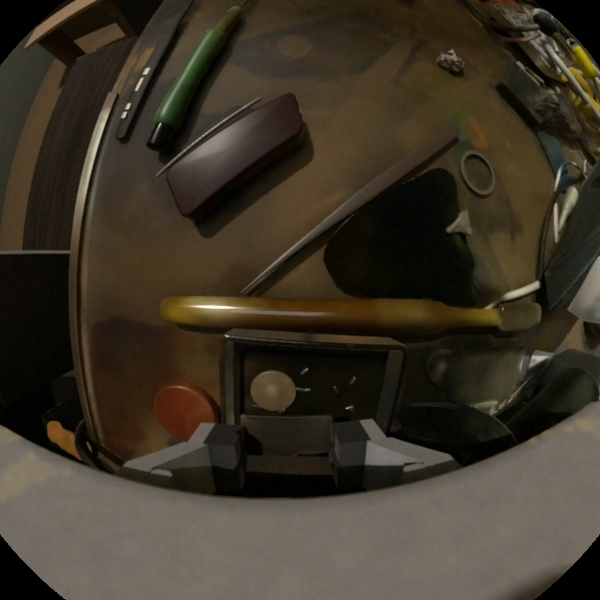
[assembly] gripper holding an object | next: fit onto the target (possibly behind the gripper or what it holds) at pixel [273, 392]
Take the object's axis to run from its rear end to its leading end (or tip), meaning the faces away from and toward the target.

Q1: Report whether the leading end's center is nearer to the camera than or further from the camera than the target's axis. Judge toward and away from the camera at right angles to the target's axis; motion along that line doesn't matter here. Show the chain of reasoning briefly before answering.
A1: Leading end at (287, 433), target at (273, 392)
Gap along the axis ≈ 27.3 mm
Pushed straight on, it lands at (288, 396)
Its miss has a component of 3.0 px further from the camera
Scale that way ≈ 1.98 px/mm
Offset = 3.0 / 1.98 = 1.5 mm
Final answer: further

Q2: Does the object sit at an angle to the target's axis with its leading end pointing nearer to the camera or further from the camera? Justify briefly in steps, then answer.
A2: Leading end at (287, 433)
10 mm back along its center line: (288, 448)
If it were straight, that would be at (287, 451)
The difference has a component of 3.3 px nearer to the camera
At about 2.33 px/mm, that's 3.3 / 2.33 = 1.4 mm
Its rear end leans asin(1.4 / 10) = 8° that way, so its leading end points further from the camera
Final answer: further

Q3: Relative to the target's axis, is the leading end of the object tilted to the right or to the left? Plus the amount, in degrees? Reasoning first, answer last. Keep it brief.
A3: Leading end at (287, 433)
10 mm back along its center line: (288, 448)
If it were straight, that would be at (287, 451)
The difference has a component of 0.3 px to the right
At about 3.23 px/mm, that's 0.3 / 3.23 = 0.1 mm
Its rear end leans asin(0.1 / 10) = 1° that way, so its leading end points to the left
Final answer: 1° left

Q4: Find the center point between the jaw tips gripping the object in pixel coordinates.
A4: (287, 440)

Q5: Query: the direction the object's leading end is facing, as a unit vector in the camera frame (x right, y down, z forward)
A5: [-0.05, 0.00, 1.00]

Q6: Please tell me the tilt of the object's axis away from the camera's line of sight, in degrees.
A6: 29

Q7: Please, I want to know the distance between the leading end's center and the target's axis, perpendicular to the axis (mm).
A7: 6.8

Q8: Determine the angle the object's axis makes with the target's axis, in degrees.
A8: 8
